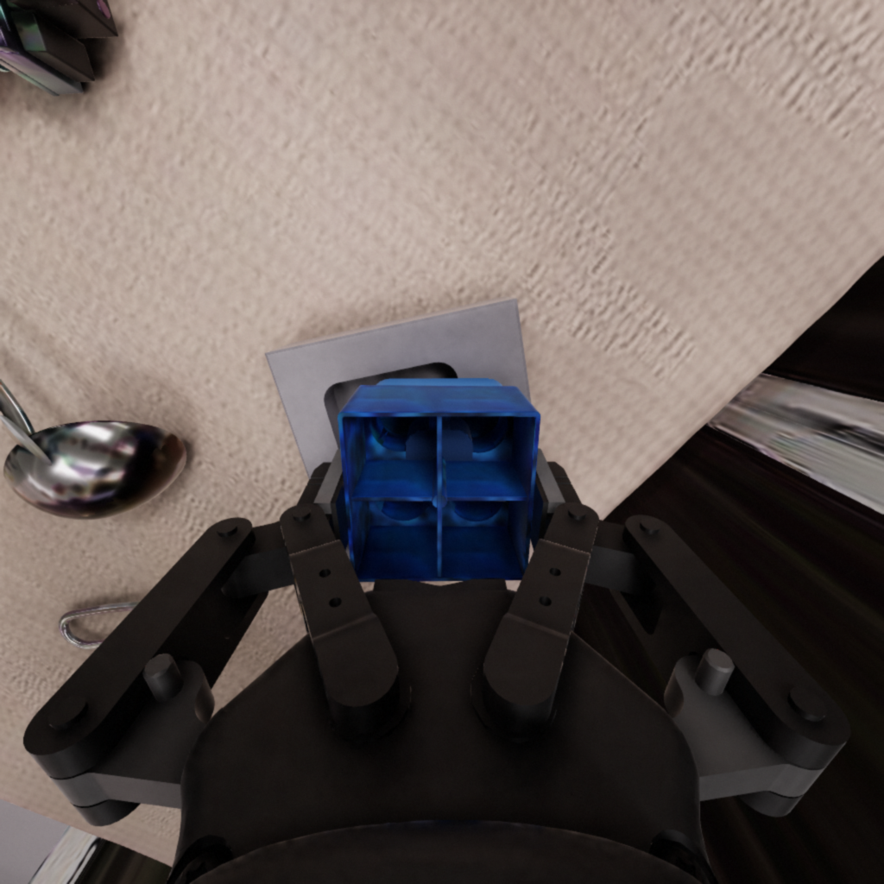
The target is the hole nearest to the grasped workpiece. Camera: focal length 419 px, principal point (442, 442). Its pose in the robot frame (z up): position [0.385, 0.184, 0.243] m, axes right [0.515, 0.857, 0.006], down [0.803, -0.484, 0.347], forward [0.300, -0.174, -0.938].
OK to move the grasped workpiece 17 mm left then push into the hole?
No. Twist the grasped workpiece 12° counterclockwise, as seen from its rear end. Then make that move, and push it straight in.

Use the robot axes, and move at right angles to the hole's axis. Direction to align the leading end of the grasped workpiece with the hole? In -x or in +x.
-x

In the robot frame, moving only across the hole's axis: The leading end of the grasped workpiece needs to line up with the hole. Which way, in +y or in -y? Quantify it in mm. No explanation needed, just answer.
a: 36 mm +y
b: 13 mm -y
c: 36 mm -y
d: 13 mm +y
b

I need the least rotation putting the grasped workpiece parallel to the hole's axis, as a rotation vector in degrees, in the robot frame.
[0, 0, 0]

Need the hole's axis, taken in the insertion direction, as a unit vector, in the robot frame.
[0.00, 0.00, -1.00]

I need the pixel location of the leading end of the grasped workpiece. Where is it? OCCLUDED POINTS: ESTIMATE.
(439, 444)

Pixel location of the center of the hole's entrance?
(402, 438)

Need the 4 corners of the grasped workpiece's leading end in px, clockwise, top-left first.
(370, 378), (507, 378), (500, 502), (377, 503)

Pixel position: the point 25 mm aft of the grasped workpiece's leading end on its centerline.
(439, 465)

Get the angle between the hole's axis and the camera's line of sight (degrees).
20

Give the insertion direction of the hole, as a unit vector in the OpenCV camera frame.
[-0.01, -0.35, 0.94]

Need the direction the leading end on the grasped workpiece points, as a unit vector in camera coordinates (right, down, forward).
[-0.01, -0.34, 0.94]

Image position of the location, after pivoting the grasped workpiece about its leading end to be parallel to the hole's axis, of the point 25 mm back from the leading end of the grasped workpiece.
(439, 465)

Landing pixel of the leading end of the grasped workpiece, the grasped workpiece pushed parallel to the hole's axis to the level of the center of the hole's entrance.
(439, 443)
